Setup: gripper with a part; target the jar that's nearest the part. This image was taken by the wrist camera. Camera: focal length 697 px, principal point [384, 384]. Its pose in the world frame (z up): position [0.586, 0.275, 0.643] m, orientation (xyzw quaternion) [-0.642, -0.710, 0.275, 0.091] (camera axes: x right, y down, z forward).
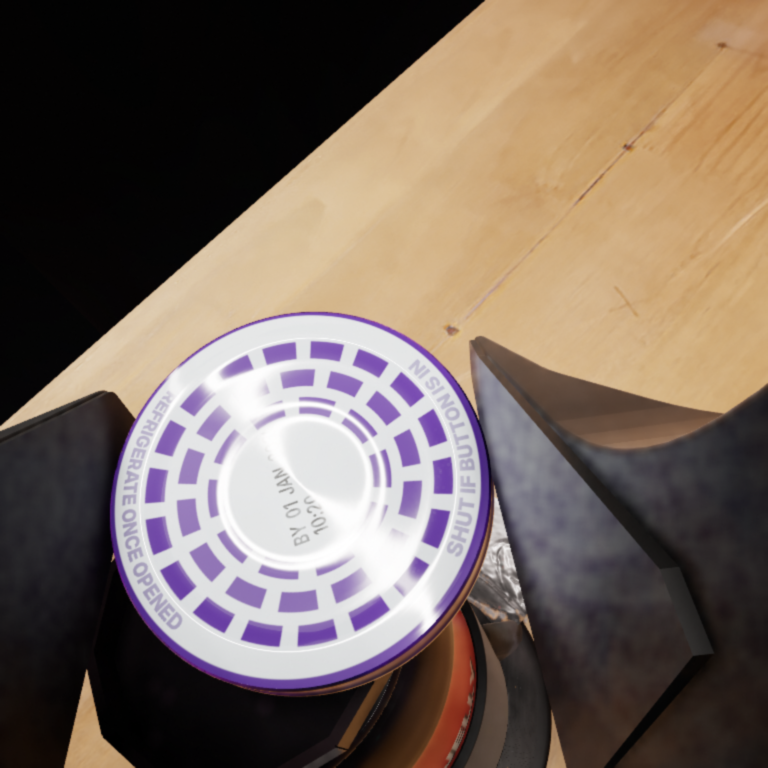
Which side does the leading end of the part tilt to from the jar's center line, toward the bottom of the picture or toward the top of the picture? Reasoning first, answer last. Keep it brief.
Leading end at [307, 493]
10 mm back along its center line: [294, 479]
If it were straight, that would be at [288, 471]
The difference has a component of 7.8 px toward the bottom of the picture
At about 5.51 px/mm, that's 7.8 / 5.51 = 1.4 mm
Its tail end leans asin(1.4 / 10) = 8° that way, so its leading end points toward the top of the picture
=> up
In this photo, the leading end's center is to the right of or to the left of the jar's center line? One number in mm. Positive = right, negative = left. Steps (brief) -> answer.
Leading end at [307, 493], jar at [235, 611]
Gap along the axis ≈ 10.7 mm
Pushed straight on, it lands at [324, 514]
Its miss has a component of 82.8 px right
Scale that way ≈ 5.03 px/mm
Offset = 82.8 / 5.03 = 16.5 mm
=> 16.5
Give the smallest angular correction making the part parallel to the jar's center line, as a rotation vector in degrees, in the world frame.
[8, -7, 0]
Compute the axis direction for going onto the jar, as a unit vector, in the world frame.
[0.00, 0.00, -1.00]
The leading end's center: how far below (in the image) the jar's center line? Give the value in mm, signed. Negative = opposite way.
-17.3
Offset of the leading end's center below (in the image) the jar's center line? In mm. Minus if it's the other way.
-17.3
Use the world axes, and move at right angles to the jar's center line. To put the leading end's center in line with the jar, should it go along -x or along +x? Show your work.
Move right ≈ -16.5 mm, along [-0.16, 0.99, 0.00]
Move toward the bottom of the picture ≈ 17.3 mm, along [0.99, 0.16, 0.00]
x: -16.5 × -0.16 + 17.3 × 0.99 = 19.8 mm
=> +x
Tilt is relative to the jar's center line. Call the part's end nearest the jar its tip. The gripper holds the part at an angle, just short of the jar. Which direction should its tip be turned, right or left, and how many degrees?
Right, 7 degrees
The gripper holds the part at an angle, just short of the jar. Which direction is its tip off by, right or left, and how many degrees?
Left, 7 degrees
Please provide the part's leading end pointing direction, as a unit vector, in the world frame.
[-0.12, -0.14, -0.98]
